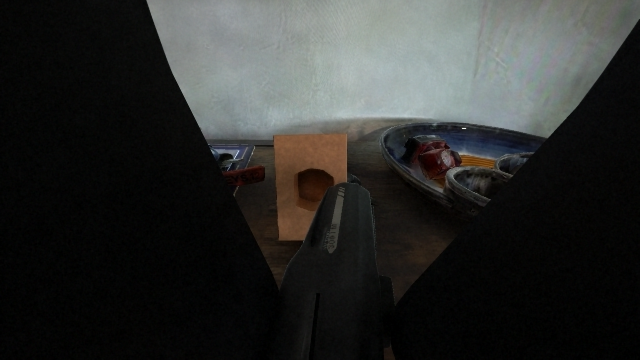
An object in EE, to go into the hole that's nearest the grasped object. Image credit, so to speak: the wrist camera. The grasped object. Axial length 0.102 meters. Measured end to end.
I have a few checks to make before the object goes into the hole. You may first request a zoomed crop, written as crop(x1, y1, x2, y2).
crop(230, 100, 490, 360)
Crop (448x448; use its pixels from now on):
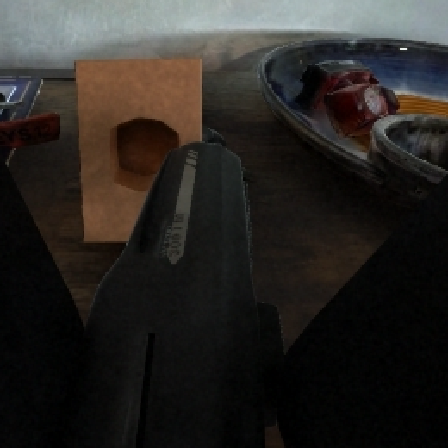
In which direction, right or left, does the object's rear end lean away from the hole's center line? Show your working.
Leading end at (201, 174)
50 mm back along its center line: (188, 285)
If it were straight, that would be at (222, 230)
The difference has a component of 32.0 px left
At about 4.3 px/mm, that's 32.0 / 4.3 = 7.4 mm
Its rear end leans asin(7.4 / 50) = 9° that way, so its leading end points right
Answer: Left
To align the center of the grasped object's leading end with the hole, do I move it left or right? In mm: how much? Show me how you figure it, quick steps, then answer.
Leading end at (201, 174), hole at (143, 155)
Gap along the axis ≈ 24.6 mm
Pushed straight in, it lands at (195, 158)
Its miss has a component of 52.2 px right
Scale that way ≈ 2.44 px/mm
Offset = 52.2 / 2.44 = 21.4 mm
Answer: Left, 21.4 mm
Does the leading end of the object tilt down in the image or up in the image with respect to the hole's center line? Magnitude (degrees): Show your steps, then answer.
Leading end at (201, 174)
50 mm back along its center line: (188, 285)
If it were straight, that would be at (222, 230)
The difference has a component of 60.9 px down in the image
At about 4.01 px/mm, that's 60.9 / 4.01 = 15.2 mm
Its rear end leans asin(15.2 / 50) = 18° that way, so its leading end points up in the image
Answer: Up, 18°
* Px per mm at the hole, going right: 2.4
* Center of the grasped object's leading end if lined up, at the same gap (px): (140, 169)
